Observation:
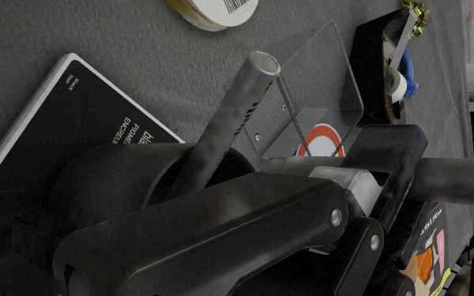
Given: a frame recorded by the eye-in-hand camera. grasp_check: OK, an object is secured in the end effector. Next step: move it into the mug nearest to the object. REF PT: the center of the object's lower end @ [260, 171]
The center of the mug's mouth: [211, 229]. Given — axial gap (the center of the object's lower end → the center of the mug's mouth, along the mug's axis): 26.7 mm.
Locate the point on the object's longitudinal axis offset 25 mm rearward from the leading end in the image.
[306, 173]

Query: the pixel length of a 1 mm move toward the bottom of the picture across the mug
2.2

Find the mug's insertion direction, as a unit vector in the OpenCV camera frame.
[-0.71, 0.00, 0.70]

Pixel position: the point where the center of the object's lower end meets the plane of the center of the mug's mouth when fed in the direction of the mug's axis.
[218, 168]

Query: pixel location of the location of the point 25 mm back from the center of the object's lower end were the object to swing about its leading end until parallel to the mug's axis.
[309, 175]

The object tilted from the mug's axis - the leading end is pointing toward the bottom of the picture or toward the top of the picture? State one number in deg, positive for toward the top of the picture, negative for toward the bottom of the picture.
-1
